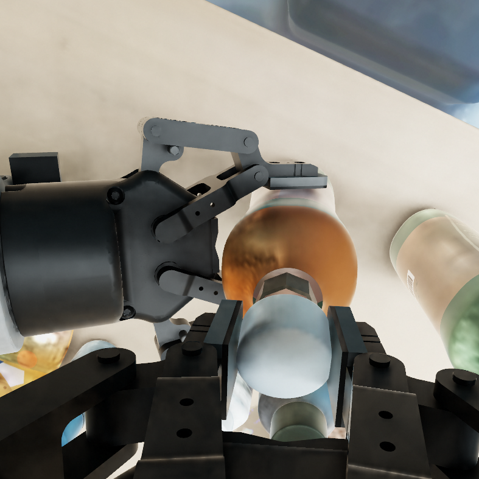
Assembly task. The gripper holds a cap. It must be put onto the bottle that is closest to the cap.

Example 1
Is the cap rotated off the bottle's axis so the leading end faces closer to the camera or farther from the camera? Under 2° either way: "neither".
Closer
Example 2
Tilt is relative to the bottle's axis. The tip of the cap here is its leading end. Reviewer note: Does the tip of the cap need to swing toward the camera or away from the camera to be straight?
The tip needs to swing 12° away from the camera.
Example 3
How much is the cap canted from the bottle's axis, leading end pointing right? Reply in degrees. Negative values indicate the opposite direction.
-1
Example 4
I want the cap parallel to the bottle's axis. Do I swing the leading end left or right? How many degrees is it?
Right, 1°
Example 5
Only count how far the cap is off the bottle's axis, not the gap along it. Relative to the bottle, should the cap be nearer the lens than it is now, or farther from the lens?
Farther
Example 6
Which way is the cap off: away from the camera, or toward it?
toward
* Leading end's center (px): (285, 329)
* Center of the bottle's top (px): (285, 315)
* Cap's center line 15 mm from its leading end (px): (284, 360)
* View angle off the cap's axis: 39°
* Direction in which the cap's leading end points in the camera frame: [0.04, -0.50, 0.86]
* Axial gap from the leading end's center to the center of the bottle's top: 19 mm
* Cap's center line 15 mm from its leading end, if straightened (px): (284, 351)
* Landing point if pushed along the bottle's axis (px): (286, 306)
